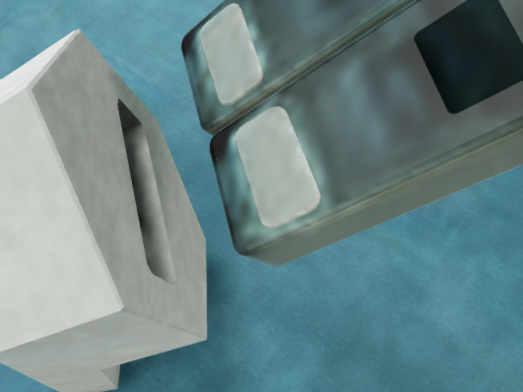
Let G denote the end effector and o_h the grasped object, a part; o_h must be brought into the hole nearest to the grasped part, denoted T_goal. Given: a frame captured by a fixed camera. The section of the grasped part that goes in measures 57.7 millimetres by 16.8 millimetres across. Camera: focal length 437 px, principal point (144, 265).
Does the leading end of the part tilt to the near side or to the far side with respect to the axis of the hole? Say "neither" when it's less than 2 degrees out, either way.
far side
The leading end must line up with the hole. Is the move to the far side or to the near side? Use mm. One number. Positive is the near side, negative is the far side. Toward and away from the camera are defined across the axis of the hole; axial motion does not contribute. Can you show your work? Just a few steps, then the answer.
Leading end at (219, 149), hole at (145, 188)
Gap along the axis ≈ 26.9 mm
Pushed straight in, it lands at (120, 196)
Its miss has a component of 26.7 px to the near side
Scale that way ≈ 1.31 px/mm
Offset = 26.7 / 1.31 = 20.4 mm
Answer: -20.4
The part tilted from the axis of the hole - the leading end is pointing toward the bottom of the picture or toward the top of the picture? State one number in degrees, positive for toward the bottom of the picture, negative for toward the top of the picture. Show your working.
Leading end at (219, 149)
30 mm back along its center line: (353, 65)
If it were straight, that would be at (360, 84)
The difference has a component of 19.9 px toward the top of the picture
At about 5.34 px/mm, that's 19.9 / 5.34 = 3.7 mm
Its tail end leans asin(3.7 / 30) = 7° that way, so its leading end points toward the bottom of the picture
Answer: 7
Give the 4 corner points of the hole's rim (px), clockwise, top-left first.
(115, 94), (143, 125), (178, 287), (148, 271)
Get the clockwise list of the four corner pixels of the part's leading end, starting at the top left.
(175, 41), (211, 72), (268, 270), (232, 257)
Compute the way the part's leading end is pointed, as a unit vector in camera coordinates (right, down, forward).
[-0.72, 0.37, 0.59]
